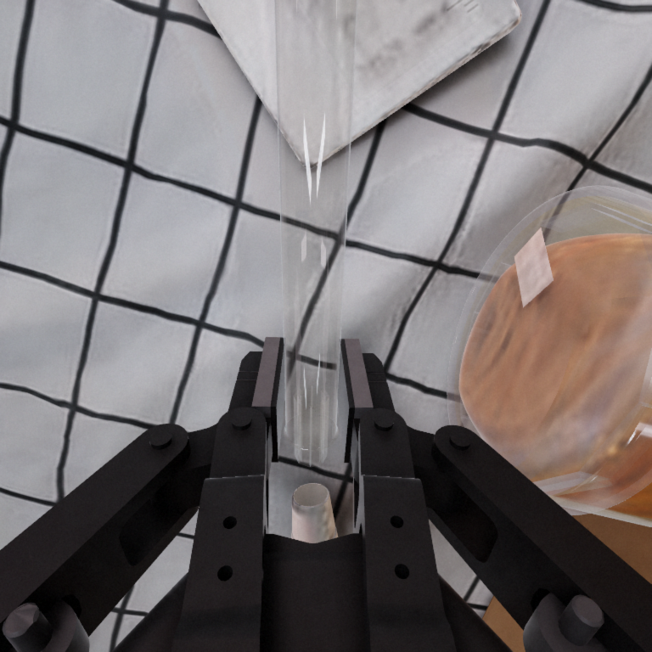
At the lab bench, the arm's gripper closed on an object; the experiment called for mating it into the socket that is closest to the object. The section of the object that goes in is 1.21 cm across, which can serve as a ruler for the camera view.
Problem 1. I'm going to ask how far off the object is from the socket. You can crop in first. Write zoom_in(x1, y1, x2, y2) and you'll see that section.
zoom_in(220, 320, 460, 560)
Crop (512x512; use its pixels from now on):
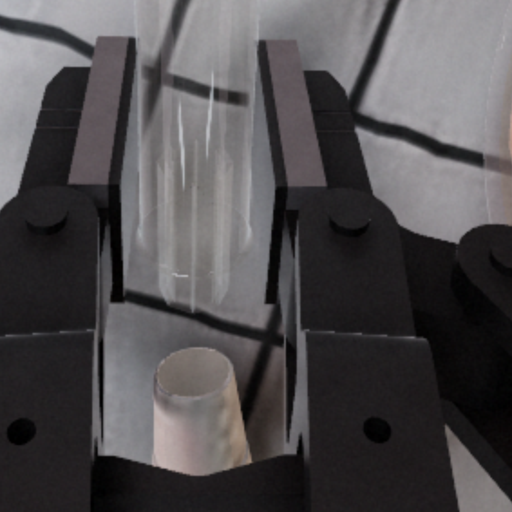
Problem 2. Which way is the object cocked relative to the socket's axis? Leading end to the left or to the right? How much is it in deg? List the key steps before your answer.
Leading end at [193, 286]
50 mm back along its center line: [196, 58]
If it were straight, that would be at [171, 31]
The difference has a component of 21.6 px to the right
At about 6.07 px/mm, that's 21.6 / 6.07 = 3.6 mm
Its tail end leans asin(3.6 / 50) = 4° that way, so its leading end points to the left
So: left, 4°
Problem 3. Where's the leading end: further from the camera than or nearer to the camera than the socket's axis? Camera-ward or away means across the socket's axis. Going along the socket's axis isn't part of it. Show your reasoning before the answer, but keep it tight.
Leading end at [193, 286], socket at [193, 371]
Gap along the axis ≈ 14.2 mm
Pushed straight in, it lands at [199, 351]
Its miss has a component of 19.5 px further from the camera
Scale that way ≈ 3.48 px/mm
Offset = 19.5 / 3.48 = 5.6 mm
So: further
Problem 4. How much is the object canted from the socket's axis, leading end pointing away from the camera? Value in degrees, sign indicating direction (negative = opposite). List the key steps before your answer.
If it were straight, the object would be seen about 57° from end-on
It's seen about 44° from end-on
Its tail end leans 57 - 44 = 13° nearer to the camera, so its leading end points further from the camera
So: 13
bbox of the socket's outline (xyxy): [158, 348, 229, 397]
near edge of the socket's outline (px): [195, 396]
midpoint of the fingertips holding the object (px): [196, 108]
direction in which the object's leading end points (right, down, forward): [-0.03, 0.88, 0.48]
